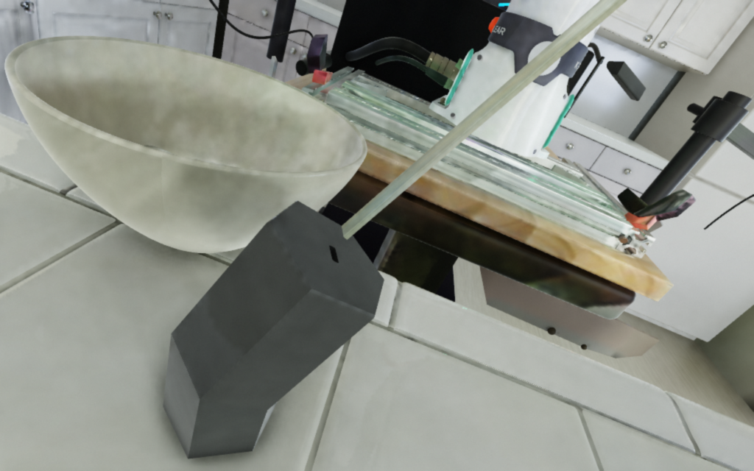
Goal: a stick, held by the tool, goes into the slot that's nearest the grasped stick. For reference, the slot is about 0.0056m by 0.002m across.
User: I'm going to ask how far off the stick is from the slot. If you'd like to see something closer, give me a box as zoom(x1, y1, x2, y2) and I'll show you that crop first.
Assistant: zoom(290, 130, 460, 300)
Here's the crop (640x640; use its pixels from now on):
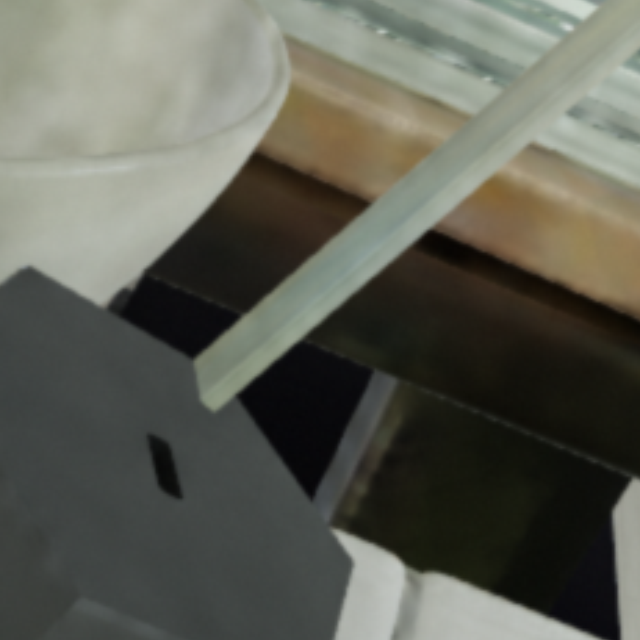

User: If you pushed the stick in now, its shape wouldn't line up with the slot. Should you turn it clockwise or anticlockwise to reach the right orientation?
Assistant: Turn it anticlockwise.

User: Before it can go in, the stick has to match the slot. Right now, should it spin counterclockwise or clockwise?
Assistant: counterclockwise

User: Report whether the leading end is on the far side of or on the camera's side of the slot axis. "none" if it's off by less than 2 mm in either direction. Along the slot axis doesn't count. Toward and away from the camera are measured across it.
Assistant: none

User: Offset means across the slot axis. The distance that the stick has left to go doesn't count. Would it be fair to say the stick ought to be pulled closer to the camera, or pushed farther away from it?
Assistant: pushed

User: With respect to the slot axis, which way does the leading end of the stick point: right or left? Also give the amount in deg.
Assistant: 4° left

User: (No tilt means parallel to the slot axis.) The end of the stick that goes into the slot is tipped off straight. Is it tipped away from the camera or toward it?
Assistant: toward

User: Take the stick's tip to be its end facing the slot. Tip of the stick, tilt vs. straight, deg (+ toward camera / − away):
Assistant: 4°

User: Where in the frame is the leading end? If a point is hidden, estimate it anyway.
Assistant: (204, 385)

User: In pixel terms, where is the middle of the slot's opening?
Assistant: (164, 465)

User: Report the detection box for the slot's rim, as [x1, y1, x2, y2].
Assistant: [145, 430, 183, 501]

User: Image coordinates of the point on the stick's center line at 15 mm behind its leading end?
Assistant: (390, 224)

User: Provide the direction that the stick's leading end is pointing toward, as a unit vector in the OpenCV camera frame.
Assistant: [-0.74, 0.62, 0.26]

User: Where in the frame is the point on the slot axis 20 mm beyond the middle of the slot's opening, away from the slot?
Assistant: (381, 247)

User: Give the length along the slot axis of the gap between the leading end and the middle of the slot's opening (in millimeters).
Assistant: 6.5

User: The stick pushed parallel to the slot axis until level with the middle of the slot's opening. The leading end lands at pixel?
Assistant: (136, 454)

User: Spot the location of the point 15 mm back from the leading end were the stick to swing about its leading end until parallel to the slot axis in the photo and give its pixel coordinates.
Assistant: (374, 212)

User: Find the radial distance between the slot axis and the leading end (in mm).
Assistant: 2.3

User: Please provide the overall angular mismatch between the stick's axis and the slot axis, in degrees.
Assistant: 6
